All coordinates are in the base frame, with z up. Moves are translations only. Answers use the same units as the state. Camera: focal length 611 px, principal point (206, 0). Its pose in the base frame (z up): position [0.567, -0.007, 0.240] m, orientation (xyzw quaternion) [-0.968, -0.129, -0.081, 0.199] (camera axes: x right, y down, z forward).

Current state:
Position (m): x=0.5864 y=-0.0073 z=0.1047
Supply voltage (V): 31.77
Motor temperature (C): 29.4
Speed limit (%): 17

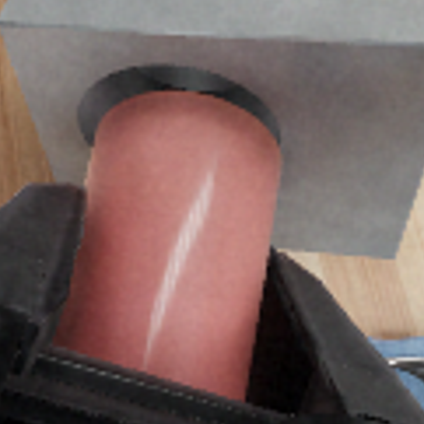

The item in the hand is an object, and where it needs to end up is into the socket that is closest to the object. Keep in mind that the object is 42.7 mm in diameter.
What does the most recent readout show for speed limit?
17%
